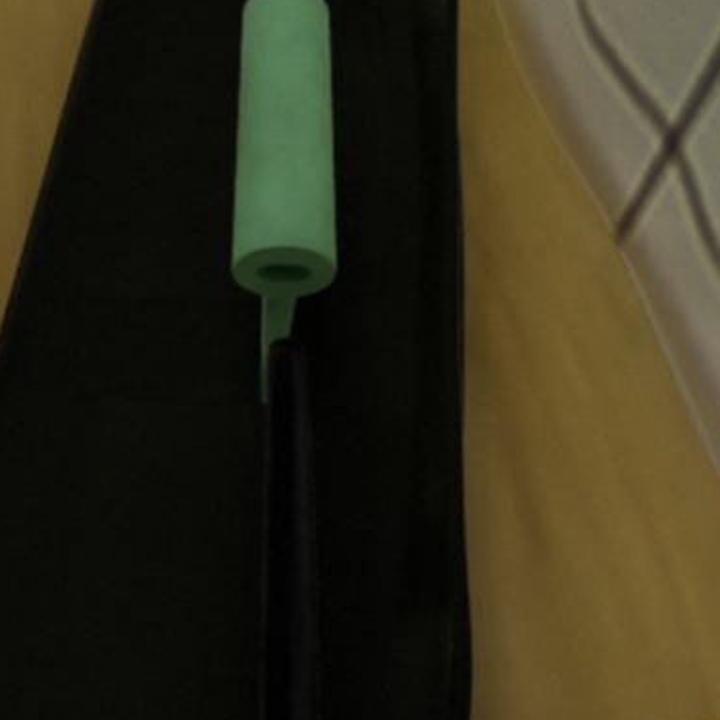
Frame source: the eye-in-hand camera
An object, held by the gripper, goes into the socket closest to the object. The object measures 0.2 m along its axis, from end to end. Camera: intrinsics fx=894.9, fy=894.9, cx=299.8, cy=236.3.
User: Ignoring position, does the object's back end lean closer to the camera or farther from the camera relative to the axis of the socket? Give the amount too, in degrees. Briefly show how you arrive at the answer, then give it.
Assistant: If it were straight, the object would be seen about 64° from end-on
It's seen about 79° from end-on
Its back end leans 79 - 64 = 15° farther from the camera, so its leading end points closer to the camera
Answer: Farther, 15°
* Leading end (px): [286, 338]
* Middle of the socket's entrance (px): [284, 273]
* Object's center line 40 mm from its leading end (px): [286, 692]
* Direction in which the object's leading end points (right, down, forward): [-0.01, -0.95, 0.30]
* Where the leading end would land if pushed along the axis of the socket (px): [286, 279]
